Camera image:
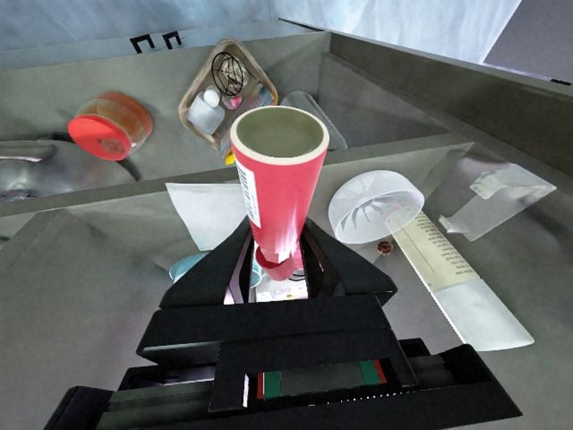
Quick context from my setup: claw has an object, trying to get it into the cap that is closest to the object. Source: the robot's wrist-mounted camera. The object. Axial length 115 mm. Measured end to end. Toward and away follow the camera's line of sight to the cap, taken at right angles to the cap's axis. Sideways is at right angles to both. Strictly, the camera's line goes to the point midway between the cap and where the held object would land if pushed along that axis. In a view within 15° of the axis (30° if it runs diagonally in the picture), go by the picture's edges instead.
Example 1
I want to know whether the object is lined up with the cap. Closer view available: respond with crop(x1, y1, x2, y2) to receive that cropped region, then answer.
crop(180, 150, 330, 300)
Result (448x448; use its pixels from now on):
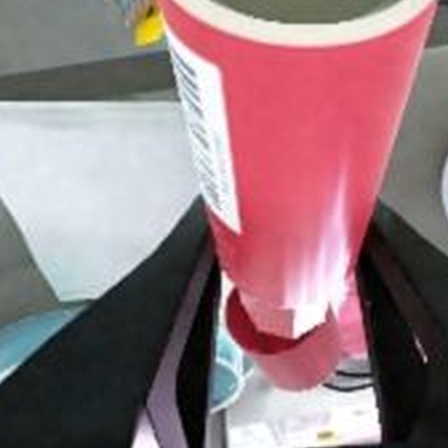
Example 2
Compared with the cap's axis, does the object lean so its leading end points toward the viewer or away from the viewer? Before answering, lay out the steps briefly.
Leading end at (286, 294)
50 mm back along its center line: (289, 213)
If it were straight, that would be at (232, 193)
The difference has a component of 38.0 px toward the viewer
At about 3.17 px/mm, that's 38.0 / 3.17 = 12.0 mm
Its rear end leans asin(12.0 / 50) = 14° that way, so its leading end points away from the viewer
So: Away
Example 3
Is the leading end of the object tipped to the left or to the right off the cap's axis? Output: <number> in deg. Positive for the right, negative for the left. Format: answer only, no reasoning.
-10
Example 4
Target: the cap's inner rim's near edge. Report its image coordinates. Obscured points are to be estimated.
(296, 343)
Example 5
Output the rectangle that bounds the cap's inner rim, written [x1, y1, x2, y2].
[227, 261, 322, 351]
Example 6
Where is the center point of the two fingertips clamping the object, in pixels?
(287, 208)
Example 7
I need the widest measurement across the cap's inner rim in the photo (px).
100 px
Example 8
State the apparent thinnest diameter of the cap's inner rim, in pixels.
84 px
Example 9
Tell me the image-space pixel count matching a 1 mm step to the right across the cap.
3.2
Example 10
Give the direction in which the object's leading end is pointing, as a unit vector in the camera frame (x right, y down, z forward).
[-0.06, 0.54, 0.84]
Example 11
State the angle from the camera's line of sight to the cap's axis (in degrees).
32 degrees
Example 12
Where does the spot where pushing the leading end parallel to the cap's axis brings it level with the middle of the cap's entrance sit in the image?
(291, 302)
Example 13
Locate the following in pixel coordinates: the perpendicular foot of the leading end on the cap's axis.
(269, 295)
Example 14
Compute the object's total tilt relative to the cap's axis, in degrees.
17 degrees
